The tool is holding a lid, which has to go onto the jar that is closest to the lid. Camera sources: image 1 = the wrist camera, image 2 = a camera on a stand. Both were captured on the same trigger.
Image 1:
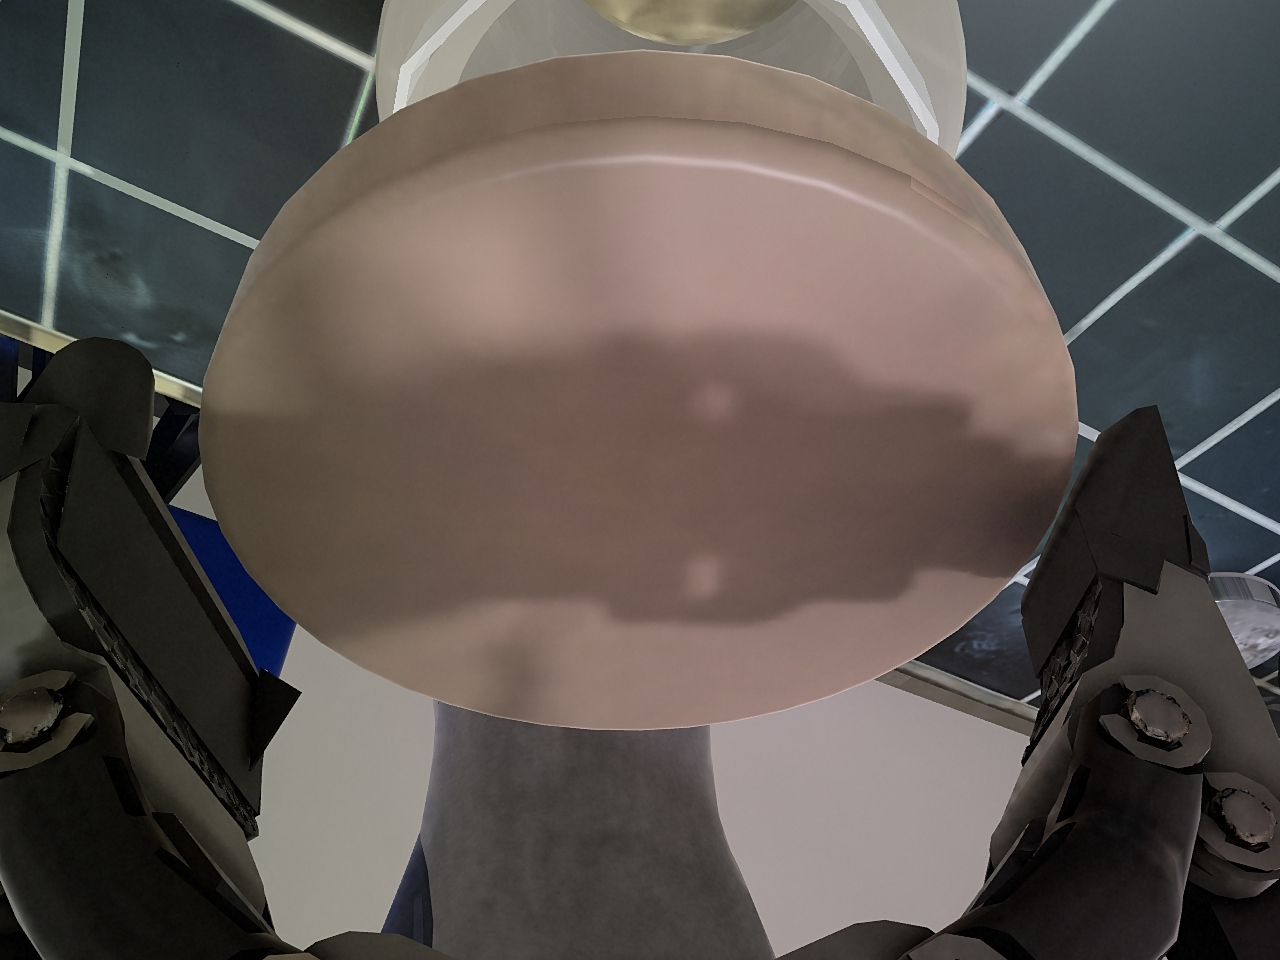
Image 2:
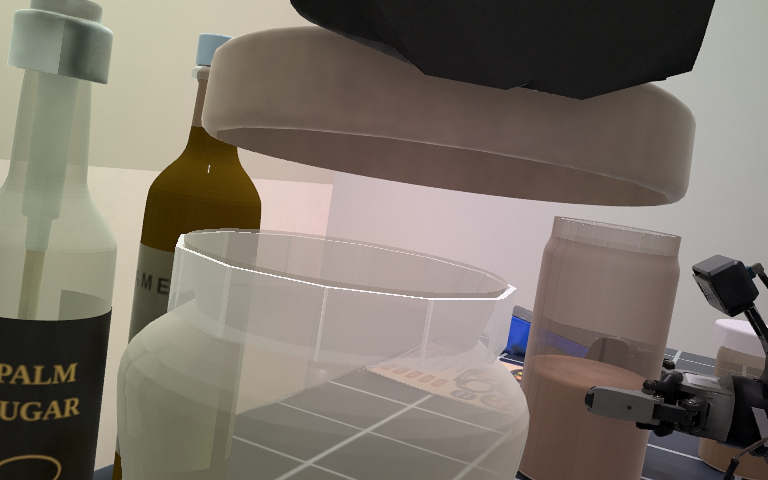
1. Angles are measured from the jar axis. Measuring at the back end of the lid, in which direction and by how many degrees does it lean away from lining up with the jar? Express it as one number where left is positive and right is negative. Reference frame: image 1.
-5°

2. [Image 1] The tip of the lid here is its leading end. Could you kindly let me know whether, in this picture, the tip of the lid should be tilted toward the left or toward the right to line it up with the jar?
The tip should be tilted toward the right.

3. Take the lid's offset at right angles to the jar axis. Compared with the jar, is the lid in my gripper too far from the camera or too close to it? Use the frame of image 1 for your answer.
It's too far from the camera.

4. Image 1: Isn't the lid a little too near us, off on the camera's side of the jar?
No
